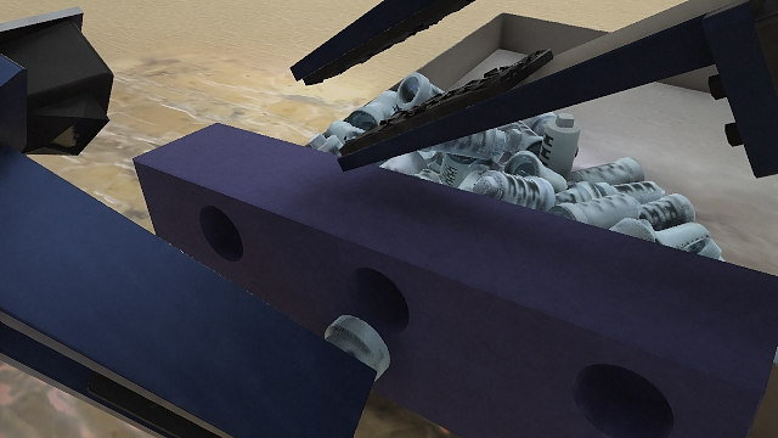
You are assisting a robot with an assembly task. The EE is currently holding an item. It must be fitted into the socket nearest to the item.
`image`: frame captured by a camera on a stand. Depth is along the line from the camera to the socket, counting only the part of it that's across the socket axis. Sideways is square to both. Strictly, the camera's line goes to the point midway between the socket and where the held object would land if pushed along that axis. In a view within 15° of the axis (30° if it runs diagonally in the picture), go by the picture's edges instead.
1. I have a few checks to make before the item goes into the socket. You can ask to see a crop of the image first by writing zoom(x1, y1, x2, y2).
zoom(290, 218, 510, 438)
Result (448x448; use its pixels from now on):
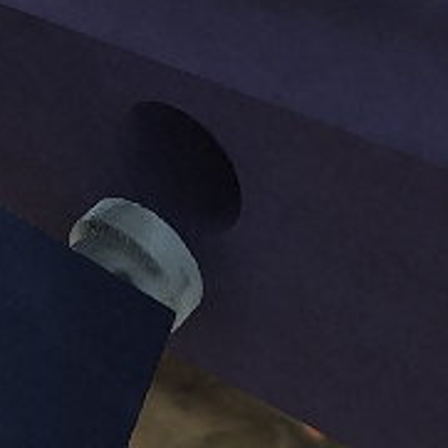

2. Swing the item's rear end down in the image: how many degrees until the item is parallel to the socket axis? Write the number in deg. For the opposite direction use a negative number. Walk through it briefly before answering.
Leading end at (148, 253)
10 mm back along its center line: (95, 306)
If it were straight, that would be at (95, 302)
The difference has a component of 3.2 px down in the image
At about 8.5 px/mm, that's 3.2 / 8.5 = 0.4 mm
Its rear end leans asin(0.4 / 10) = 2° that way, so its leading end points up in the image
Answer: -2

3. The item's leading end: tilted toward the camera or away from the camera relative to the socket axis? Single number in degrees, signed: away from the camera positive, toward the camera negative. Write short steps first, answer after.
Leading end at (148, 253)
10 mm back along its center line: (95, 306)
If it were straight, that would be at (95, 302)
The difference has a component of 3.2 px away from the camera
At about 4.25 px/mm, that's 3.2 / 4.25 = 0.8 mm
Its rear end leans asin(0.8 / 10) = 5° that way, so its leading end points toward the camera
Answer: -5

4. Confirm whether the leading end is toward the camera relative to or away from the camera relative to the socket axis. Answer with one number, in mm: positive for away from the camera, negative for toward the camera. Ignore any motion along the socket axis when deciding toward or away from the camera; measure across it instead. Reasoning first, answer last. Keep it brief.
Leading end at (148, 253), socket at (176, 169)
Gap along the axis ≈ 3.0 mm
Pushed straight in, it lands at (163, 239)
Its miss has a component of 56.0 px away from the camera
Scale that way ≈ 4.73 px/mm
Offset = 56.0 / 4.73 = 11.8 mm
Answer: 11.8
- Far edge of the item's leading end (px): (123, 274)
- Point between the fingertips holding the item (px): (75, 443)
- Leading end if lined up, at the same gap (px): (160, 183)
